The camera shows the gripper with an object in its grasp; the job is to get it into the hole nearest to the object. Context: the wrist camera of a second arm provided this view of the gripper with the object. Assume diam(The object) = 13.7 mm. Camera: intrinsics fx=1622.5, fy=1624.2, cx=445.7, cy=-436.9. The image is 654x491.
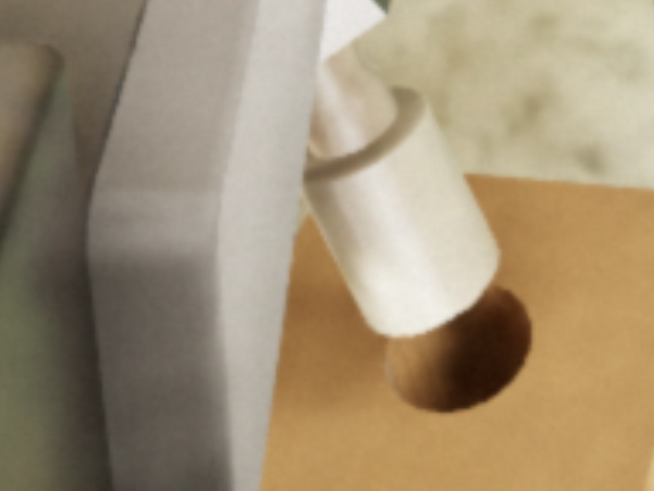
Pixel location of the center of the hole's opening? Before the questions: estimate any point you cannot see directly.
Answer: (457, 344)
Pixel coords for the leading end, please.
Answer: (433, 284)
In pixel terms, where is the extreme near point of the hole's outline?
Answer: (479, 405)
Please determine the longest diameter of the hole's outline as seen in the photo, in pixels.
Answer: 154
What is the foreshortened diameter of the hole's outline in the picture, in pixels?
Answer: 121
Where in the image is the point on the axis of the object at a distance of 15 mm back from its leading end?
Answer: (366, 150)
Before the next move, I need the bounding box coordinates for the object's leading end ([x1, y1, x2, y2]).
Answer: [366, 234, 501, 339]
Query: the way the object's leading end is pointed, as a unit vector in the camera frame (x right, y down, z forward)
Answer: [0.41, 0.90, 0.16]
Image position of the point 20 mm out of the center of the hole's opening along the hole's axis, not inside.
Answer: (403, 190)
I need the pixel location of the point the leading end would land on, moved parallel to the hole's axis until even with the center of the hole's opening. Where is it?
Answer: (456, 349)
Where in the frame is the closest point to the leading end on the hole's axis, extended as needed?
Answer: (435, 280)
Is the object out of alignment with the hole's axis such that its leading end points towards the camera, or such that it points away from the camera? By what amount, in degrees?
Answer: 15° towards
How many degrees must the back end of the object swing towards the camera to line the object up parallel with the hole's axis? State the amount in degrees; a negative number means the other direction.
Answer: 15
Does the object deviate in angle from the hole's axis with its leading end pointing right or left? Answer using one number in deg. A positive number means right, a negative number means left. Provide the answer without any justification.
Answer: 7
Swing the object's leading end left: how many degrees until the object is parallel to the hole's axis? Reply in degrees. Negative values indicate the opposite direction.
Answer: 7
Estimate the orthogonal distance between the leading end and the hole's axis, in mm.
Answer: 0.5
